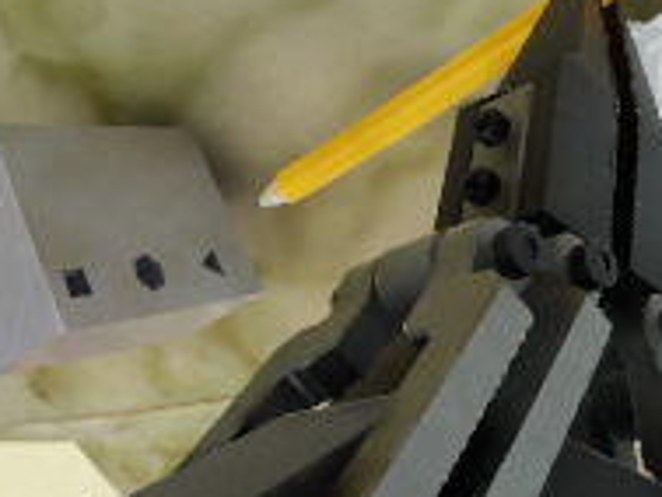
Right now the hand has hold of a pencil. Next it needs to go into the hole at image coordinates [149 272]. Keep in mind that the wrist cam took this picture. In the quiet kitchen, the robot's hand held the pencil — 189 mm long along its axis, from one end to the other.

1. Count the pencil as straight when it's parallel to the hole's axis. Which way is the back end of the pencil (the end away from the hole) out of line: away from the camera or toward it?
Toward it

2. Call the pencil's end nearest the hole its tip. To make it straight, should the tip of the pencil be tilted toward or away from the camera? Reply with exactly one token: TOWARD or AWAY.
TOWARD

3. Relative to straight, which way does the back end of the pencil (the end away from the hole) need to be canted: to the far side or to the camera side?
Far side

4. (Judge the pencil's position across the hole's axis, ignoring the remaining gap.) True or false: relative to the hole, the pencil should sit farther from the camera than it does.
False

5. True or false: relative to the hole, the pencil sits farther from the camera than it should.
True
